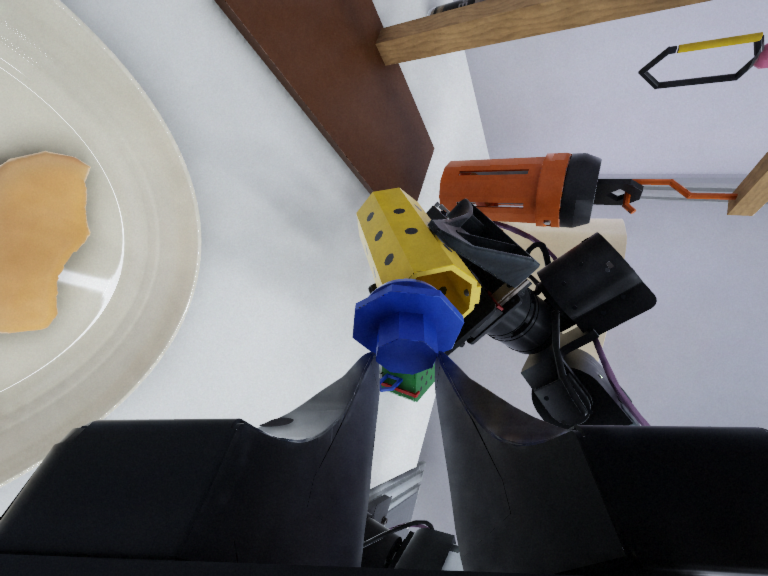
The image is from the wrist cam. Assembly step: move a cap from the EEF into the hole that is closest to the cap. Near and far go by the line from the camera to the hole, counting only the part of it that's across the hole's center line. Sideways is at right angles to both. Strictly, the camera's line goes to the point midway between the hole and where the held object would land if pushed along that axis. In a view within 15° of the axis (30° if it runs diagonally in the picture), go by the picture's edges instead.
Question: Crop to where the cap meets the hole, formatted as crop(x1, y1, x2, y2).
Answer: crop(300, 150, 550, 400)
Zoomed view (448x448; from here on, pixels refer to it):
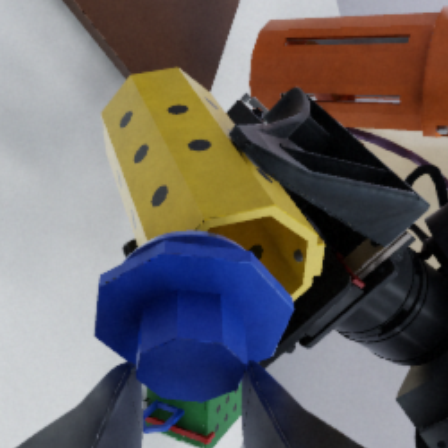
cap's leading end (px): (190, 278)
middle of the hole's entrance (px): (238, 278)
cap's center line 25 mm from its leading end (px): (190, 358)
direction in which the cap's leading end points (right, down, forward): [0.05, -0.69, 0.72]
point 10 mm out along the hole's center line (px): (251, 302)
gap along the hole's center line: 6.0 mm
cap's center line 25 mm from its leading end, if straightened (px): (220, 349)
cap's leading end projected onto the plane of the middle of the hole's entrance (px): (183, 264)
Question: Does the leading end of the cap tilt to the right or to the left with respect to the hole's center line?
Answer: right
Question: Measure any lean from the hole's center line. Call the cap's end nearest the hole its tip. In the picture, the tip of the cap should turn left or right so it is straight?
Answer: left
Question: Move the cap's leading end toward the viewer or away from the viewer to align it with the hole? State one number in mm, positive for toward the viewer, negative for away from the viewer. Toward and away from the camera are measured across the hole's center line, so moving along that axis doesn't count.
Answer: -13.9
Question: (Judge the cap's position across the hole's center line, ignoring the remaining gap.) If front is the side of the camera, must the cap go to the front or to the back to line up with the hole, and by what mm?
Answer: To the back, 13.9 mm.
